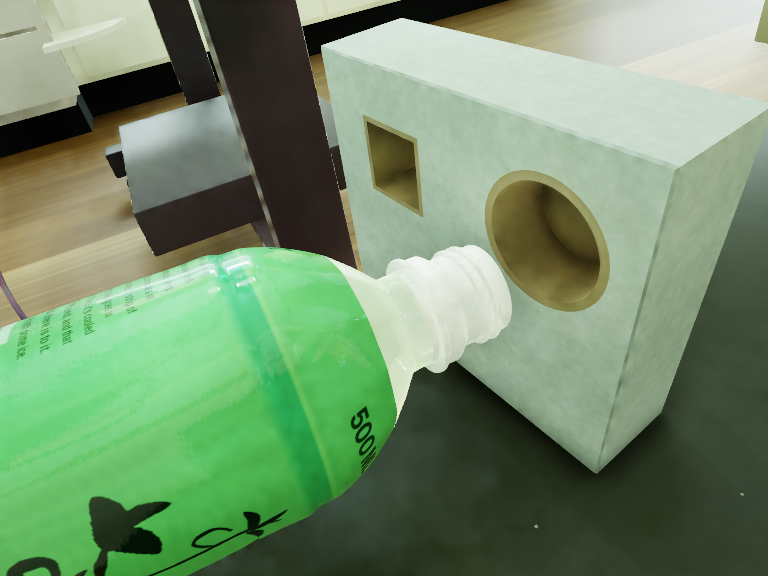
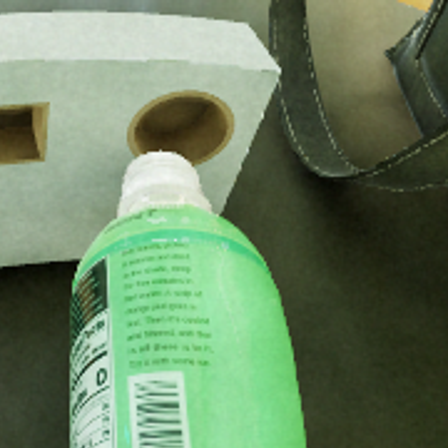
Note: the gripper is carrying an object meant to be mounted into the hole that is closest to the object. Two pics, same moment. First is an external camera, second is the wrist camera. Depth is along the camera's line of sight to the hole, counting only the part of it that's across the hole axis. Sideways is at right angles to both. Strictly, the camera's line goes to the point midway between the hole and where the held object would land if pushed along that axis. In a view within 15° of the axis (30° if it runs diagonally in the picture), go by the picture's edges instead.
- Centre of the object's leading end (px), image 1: (484, 286)

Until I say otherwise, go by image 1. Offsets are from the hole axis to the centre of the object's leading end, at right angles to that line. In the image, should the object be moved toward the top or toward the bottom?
Top

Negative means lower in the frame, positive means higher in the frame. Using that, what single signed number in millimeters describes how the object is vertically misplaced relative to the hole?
-1 mm
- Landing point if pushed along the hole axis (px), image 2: (152, 156)
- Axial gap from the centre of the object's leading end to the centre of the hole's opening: 12 mm

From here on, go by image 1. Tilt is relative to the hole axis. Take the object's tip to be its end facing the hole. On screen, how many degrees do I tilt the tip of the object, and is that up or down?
9°, up

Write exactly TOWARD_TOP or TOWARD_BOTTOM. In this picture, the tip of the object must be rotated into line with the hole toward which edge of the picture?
TOWARD_TOP
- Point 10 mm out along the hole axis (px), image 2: (189, 148)
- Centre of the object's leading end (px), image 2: (159, 175)

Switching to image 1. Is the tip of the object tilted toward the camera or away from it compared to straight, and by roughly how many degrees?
Toward the camera, 6°

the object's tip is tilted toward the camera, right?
yes
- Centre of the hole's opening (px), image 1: (540, 243)
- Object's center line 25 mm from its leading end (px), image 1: (406, 320)
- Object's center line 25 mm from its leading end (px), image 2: (164, 220)

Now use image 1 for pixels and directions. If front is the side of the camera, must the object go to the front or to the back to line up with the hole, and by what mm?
To the front, 16 mm.

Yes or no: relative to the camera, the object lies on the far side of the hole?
Yes
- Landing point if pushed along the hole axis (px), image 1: (513, 267)
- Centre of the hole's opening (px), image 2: (181, 131)

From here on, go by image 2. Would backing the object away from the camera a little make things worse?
Yes

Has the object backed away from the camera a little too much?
Yes

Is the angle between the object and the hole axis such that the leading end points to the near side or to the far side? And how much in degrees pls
6° to the far side
